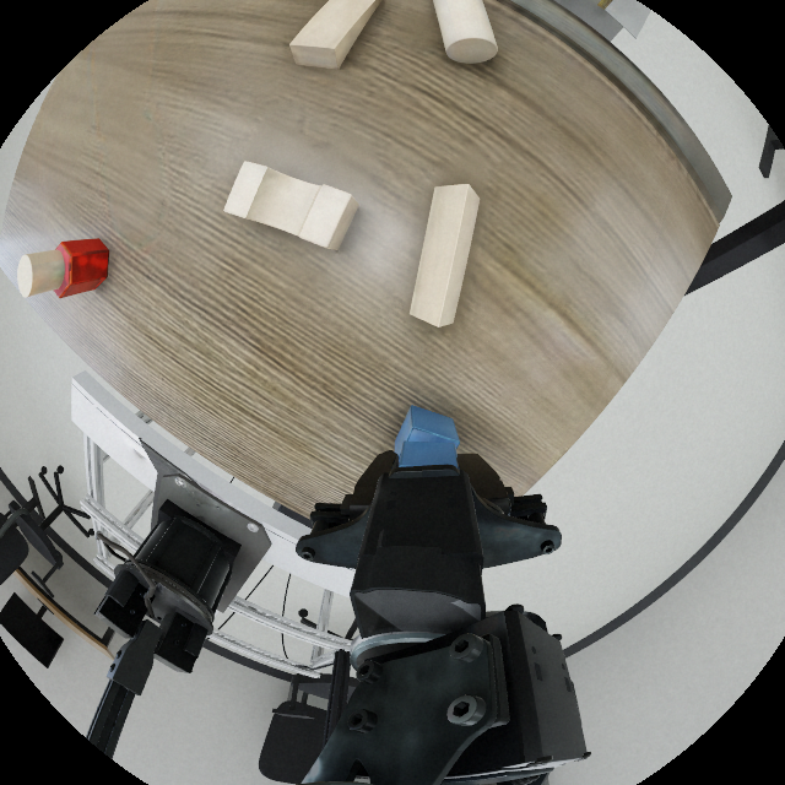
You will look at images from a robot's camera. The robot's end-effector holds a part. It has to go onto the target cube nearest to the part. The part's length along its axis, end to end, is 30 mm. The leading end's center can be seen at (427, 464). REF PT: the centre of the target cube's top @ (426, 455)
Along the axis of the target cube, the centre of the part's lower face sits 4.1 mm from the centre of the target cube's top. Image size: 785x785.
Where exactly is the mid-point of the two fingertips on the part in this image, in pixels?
(427, 469)
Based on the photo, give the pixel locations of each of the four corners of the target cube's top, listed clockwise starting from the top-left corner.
(412, 426), (461, 442), (439, 481), (393, 468)
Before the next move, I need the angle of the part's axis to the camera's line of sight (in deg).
29
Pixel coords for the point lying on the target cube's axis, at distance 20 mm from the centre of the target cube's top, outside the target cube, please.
(429, 477)
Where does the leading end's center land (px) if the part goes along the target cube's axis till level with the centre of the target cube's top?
(427, 459)
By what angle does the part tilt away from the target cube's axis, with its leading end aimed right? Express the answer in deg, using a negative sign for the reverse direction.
3
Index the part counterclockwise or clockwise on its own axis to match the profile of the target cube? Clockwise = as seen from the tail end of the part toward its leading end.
Clockwise
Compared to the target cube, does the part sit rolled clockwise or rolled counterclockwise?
Counterclockwise
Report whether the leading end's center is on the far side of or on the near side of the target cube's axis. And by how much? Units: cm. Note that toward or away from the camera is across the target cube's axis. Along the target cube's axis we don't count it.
0.3 cm to the far side
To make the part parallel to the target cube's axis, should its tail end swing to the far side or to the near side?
Far side
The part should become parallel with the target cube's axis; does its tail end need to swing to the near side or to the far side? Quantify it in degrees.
8° to the far side
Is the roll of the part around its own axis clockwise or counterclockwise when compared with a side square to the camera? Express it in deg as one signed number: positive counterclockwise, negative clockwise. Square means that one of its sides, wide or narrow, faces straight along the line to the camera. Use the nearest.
-3
